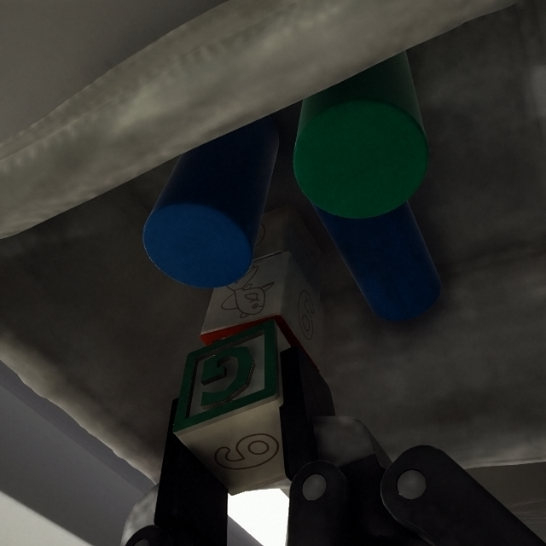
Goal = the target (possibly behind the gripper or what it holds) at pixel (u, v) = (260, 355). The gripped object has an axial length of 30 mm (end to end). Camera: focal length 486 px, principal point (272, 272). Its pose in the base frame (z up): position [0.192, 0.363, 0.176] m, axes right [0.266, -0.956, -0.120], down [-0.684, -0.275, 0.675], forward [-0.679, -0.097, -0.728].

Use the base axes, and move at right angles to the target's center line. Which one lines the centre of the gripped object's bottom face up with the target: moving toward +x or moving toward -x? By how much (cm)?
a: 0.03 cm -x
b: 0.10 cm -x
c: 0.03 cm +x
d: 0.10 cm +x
b
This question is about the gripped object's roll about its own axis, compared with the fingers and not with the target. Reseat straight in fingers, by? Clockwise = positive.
-2.7°
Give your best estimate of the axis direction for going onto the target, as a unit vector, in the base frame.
[0.00, 0.00, -1.00]
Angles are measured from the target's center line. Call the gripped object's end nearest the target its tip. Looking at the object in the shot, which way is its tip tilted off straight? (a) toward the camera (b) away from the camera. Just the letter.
b
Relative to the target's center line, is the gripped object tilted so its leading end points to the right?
No
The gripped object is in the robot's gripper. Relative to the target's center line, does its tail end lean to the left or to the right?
Right
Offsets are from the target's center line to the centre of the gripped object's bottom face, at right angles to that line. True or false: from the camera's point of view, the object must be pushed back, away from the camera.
True
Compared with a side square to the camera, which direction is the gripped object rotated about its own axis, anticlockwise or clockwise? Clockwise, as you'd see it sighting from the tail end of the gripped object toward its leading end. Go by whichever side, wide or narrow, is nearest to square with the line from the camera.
Anticlockwise
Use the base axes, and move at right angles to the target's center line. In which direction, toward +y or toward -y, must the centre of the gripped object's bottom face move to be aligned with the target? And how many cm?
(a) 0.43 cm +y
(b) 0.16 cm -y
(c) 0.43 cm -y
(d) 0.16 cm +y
b
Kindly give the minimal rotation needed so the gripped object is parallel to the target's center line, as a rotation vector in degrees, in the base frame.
[-5, -13, 0]
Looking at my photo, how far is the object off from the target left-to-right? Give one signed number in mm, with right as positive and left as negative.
-1.5 mm
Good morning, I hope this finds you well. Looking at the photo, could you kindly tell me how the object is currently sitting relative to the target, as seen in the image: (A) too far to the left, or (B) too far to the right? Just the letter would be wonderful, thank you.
A
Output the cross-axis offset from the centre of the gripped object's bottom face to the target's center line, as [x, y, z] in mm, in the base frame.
[-1.0, -1.6, 0.0]
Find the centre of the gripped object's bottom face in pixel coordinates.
(253, 369)
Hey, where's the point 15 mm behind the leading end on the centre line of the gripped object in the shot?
(252, 406)
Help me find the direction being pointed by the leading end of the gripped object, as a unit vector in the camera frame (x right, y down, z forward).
[-0.02, -0.52, 0.85]
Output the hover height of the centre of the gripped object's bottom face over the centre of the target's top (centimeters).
0.66
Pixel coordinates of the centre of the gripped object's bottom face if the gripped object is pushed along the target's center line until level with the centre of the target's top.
(256, 352)
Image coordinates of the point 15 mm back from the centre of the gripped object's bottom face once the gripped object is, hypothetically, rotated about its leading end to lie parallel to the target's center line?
(245, 412)
